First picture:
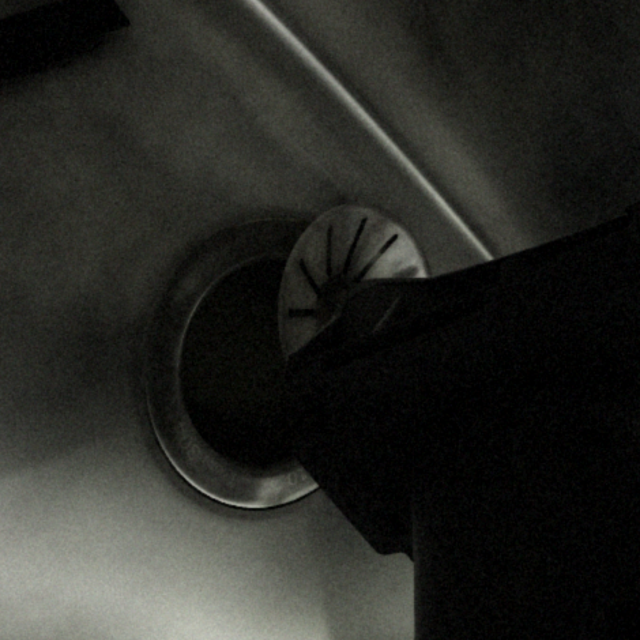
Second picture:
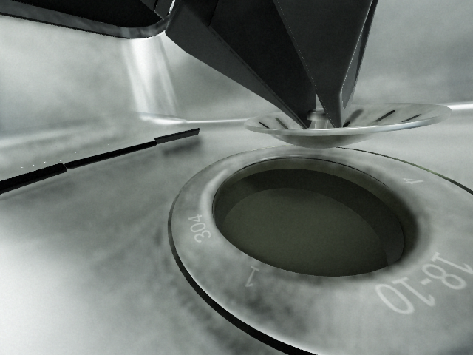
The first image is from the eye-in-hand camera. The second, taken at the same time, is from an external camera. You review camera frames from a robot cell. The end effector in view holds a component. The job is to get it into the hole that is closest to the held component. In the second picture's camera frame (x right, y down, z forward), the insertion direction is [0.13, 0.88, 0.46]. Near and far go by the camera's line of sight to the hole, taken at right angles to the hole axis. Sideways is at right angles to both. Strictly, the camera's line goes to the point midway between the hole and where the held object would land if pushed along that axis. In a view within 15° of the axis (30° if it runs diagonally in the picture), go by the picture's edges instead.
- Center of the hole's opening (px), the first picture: (284, 367)
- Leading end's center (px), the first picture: (340, 310)
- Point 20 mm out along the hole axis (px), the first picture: (317, 374)
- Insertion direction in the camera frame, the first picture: [-0.64, -0.08, 0.77]
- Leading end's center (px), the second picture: (317, 143)
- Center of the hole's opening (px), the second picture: (292, 179)
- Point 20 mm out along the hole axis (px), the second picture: (294, 138)
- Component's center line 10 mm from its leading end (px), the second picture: (319, 125)
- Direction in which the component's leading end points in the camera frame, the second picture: [0.12, 0.88, 0.46]
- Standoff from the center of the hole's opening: 9.0 mm
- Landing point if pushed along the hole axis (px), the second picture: (315, 157)
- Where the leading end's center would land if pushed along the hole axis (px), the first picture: (325, 309)
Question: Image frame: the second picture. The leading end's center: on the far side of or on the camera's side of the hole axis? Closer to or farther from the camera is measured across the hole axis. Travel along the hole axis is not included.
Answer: Far side
